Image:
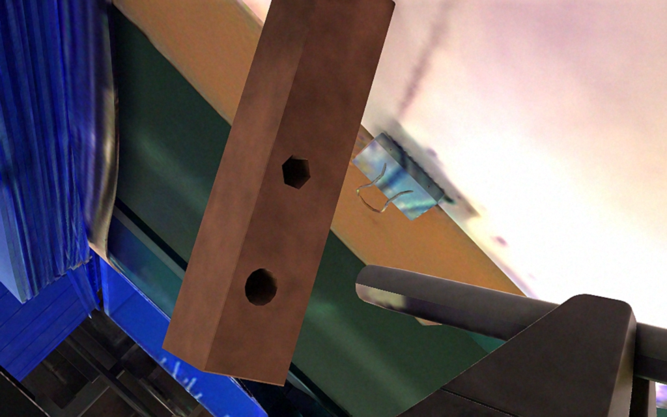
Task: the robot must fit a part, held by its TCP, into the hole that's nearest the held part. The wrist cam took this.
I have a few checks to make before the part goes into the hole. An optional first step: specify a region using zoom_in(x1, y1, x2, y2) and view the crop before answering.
zoom_in(190, 127, 480, 417)
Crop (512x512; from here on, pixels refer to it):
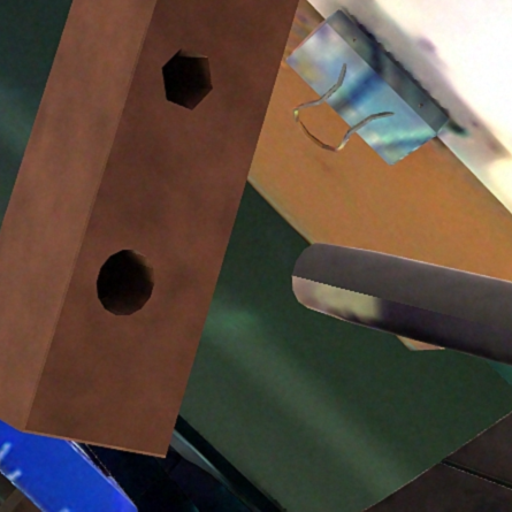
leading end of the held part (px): (311, 274)
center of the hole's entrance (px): (125, 282)
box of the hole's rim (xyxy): [96, 249, 154, 315]
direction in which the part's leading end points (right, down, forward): [-0.64, -0.08, 0.76]
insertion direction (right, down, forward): [-0.60, -0.07, 0.80]
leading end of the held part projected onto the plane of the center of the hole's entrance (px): (151, 234)
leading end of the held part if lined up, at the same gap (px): (282, 332)

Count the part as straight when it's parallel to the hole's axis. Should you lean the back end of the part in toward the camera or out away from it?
toward

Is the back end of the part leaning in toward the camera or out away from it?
away

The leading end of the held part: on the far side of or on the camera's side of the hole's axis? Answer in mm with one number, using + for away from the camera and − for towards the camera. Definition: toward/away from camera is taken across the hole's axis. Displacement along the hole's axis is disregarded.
2

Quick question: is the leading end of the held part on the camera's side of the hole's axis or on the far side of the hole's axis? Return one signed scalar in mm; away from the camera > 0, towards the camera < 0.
2
